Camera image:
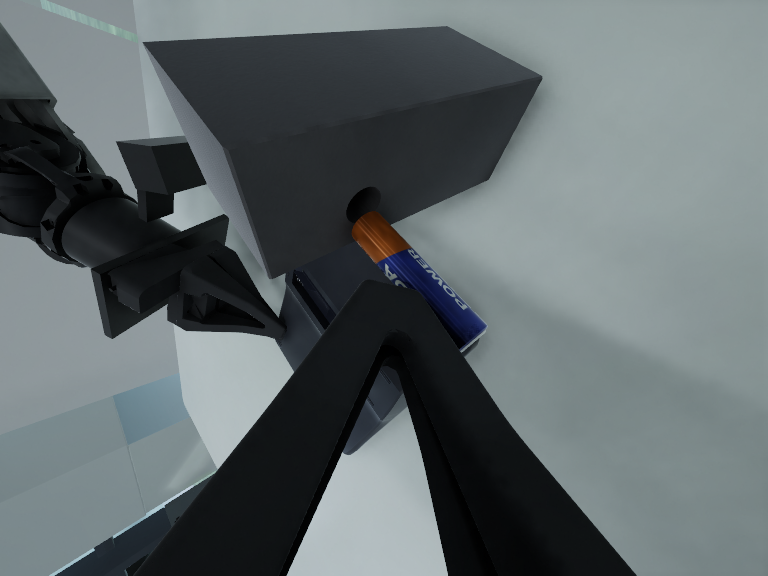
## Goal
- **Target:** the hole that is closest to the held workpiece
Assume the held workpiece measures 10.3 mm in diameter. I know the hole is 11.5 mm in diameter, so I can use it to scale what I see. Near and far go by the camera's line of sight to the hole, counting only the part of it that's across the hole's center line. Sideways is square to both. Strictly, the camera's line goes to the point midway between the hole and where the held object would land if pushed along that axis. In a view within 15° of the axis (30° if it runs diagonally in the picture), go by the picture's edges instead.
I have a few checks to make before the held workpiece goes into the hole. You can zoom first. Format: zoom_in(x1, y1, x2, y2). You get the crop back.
zoom_in(310, 150, 490, 330)
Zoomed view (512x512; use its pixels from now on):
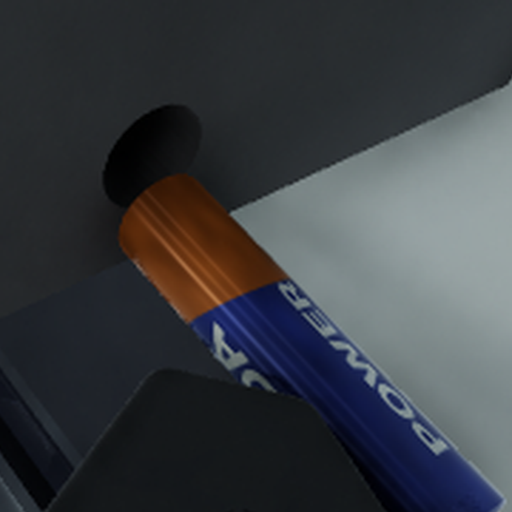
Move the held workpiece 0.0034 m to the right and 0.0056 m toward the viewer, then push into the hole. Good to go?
Yes. It's already straight, so go ahead.
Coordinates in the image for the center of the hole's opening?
(153, 158)
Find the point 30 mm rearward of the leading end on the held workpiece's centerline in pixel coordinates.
(347, 420)
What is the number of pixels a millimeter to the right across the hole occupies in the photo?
10.6
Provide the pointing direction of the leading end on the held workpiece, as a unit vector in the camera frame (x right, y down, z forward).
[-0.61, -0.71, 0.35]
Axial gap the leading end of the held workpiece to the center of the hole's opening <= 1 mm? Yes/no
Yes
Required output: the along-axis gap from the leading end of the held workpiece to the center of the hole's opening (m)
0.0000 m
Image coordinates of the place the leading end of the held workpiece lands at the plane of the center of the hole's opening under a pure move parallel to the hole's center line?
(152, 207)
